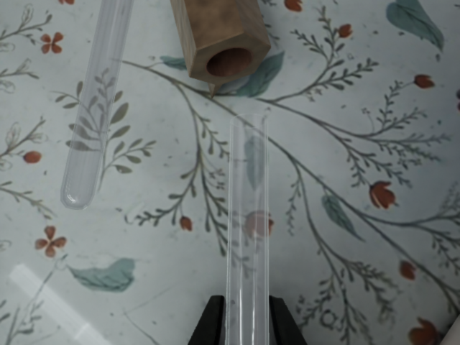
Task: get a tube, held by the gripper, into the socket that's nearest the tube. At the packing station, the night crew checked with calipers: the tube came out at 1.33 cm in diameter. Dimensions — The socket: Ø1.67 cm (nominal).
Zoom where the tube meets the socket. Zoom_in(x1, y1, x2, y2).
zoom_in(120, 0, 390, 270)
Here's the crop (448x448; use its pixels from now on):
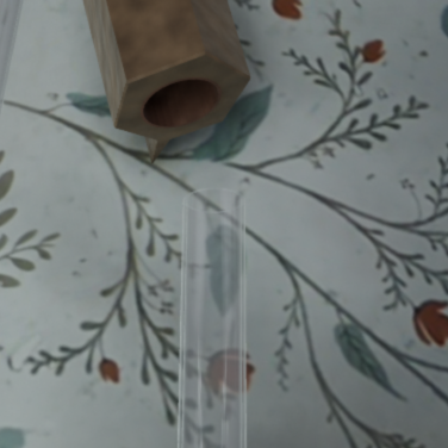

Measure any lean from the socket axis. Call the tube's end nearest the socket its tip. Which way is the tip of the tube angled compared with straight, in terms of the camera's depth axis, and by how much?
Away from the camera, 6°

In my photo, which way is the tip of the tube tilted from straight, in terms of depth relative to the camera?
Away from the camera

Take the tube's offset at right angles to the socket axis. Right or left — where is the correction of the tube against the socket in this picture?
Left

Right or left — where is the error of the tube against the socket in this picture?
Right

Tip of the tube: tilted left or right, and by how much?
Right by 15°

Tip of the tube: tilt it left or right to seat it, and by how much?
Left by 15°

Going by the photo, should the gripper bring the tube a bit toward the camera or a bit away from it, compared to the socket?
A bit toward the camera, 3.2 mm.

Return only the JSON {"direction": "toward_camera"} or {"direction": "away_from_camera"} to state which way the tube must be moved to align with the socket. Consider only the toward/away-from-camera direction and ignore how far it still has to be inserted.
{"direction": "toward_camera"}

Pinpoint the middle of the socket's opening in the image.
(181, 104)

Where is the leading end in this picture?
(214, 201)

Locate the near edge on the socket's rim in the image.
(174, 82)

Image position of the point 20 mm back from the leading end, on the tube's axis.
(213, 291)

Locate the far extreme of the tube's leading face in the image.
(216, 212)

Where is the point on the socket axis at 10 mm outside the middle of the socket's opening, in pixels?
(192, 146)

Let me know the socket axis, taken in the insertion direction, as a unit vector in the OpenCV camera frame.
[-0.25, -0.96, 0.16]

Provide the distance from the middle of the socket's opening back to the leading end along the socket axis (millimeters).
22.0

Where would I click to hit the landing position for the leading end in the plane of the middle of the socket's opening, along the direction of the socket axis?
(188, 110)

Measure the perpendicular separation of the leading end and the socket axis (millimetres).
3.5
